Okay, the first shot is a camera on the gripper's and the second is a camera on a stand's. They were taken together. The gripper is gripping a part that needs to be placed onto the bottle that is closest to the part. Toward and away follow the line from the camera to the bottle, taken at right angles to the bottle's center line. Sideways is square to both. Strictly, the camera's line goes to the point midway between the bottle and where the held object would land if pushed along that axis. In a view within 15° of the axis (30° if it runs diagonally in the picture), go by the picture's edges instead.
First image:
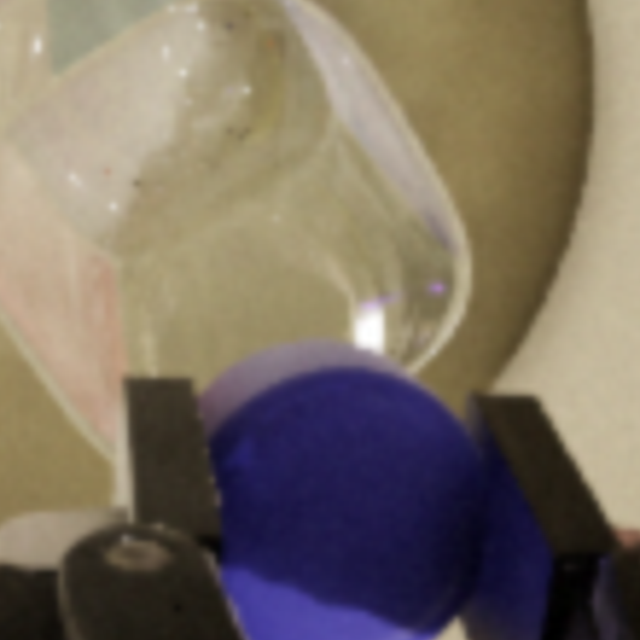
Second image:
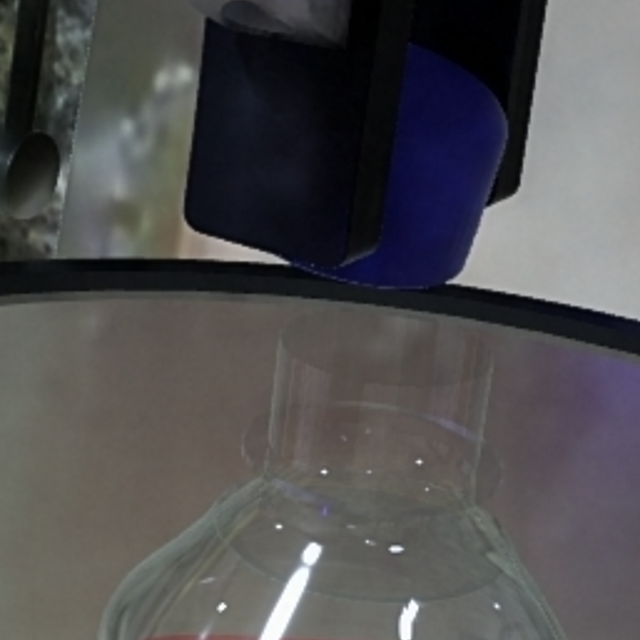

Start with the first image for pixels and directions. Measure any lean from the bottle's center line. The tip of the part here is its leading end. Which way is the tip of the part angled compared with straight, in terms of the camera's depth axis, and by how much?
Away from the camera, 11°
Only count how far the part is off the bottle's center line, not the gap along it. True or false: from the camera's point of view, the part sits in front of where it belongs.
False
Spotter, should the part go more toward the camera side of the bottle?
Yes
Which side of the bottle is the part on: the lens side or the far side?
the far side
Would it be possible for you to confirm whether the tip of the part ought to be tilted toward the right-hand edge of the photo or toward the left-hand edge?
It ought to be tilted toward the right-hand edge.
